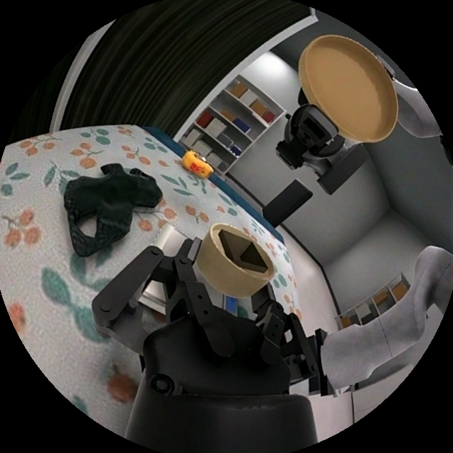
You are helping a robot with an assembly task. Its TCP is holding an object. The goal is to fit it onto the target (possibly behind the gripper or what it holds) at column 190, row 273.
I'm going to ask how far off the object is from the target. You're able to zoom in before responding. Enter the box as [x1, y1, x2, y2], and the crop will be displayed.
[60, 150, 260, 350]
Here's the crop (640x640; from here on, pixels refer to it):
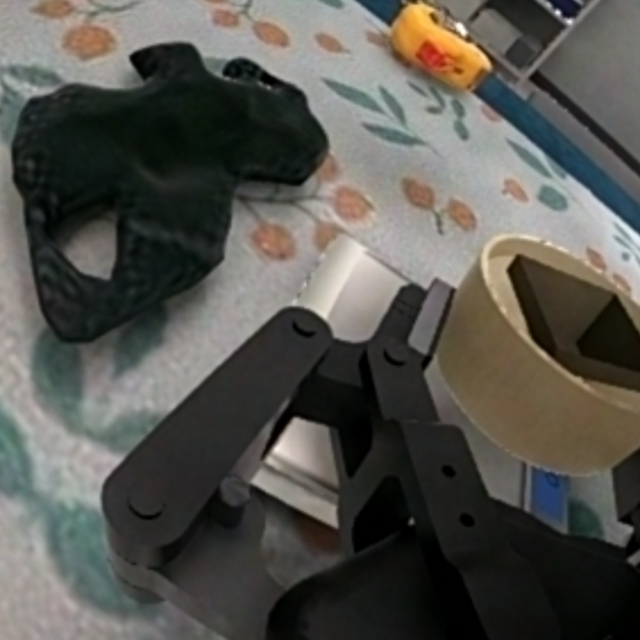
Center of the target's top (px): (419, 395)
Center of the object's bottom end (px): (534, 385)
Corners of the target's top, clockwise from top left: (340, 228), (541, 361), (527, 582), (216, 441)
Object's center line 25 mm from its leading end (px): (585, 324)
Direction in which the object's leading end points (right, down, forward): [-0.54, 0.76, 0.35]
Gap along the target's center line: 39 mm
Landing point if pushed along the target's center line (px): (457, 439)
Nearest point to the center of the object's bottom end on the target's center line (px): (490, 335)
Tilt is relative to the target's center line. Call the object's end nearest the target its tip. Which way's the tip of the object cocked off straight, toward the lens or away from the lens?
Toward
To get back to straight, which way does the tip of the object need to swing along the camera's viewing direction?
Away from the camera
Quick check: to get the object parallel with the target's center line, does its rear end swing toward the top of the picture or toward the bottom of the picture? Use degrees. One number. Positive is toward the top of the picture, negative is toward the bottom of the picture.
-11
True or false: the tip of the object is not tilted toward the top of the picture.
True
